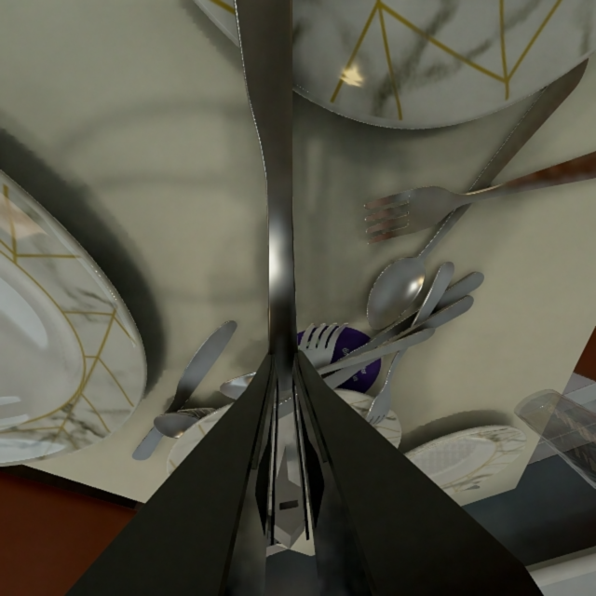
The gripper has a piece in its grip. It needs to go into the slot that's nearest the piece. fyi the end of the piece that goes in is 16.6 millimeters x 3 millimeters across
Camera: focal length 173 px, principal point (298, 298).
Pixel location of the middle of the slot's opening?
(288, 504)
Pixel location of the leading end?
(284, 388)
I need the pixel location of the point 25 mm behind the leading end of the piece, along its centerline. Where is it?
(283, 353)
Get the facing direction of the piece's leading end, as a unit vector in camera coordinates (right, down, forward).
[0.00, 0.94, 0.35]
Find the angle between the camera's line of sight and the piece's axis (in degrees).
42 degrees
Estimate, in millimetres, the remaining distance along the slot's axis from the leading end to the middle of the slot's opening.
Can't tell exactly when looking along the axis: about 152 to 178 mm. A look from the side would help.
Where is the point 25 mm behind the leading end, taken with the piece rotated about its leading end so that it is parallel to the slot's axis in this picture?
(285, 356)
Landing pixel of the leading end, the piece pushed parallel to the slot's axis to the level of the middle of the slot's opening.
(282, 496)
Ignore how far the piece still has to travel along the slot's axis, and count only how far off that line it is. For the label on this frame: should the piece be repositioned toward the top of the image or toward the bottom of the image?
Bottom
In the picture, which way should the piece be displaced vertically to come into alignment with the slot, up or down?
Down
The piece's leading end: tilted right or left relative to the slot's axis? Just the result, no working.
right
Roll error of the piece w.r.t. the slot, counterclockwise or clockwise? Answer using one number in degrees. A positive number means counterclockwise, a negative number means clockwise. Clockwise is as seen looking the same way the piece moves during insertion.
0
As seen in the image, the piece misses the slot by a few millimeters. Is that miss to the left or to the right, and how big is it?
To the left, 6 mm
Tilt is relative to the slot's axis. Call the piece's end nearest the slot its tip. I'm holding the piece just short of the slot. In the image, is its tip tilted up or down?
Down
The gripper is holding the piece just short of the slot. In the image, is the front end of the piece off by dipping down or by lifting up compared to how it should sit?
down
